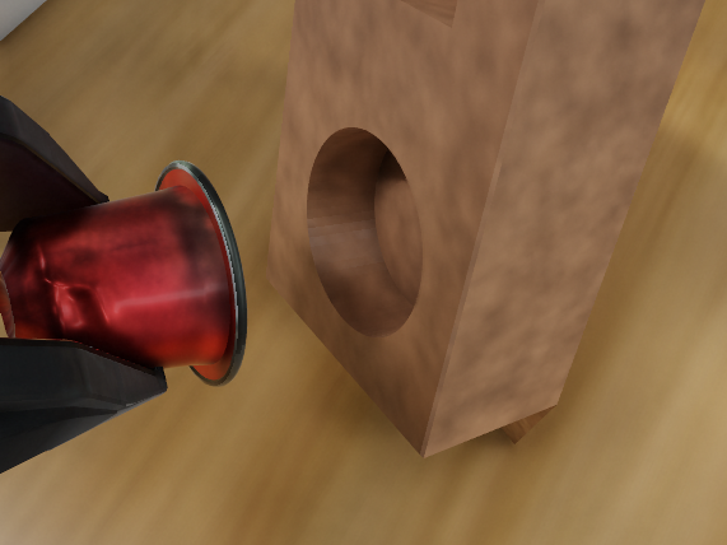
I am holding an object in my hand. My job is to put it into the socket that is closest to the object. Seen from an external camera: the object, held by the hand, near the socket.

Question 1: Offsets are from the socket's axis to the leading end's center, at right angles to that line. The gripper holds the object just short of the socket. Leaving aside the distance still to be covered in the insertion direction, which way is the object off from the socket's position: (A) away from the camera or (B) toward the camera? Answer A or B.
A
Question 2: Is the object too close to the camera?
No.
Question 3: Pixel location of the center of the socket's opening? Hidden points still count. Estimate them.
[359, 234]
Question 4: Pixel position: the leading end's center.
[200, 274]
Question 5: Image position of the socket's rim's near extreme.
[420, 224]
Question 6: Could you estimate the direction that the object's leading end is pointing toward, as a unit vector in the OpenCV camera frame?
[0.75, -0.17, 0.64]
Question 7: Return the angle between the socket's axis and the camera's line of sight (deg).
59°
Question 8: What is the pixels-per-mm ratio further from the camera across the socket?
2.8
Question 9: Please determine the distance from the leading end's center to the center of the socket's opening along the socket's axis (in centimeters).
2.9 cm
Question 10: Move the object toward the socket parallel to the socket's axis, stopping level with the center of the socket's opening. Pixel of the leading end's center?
[352, 249]
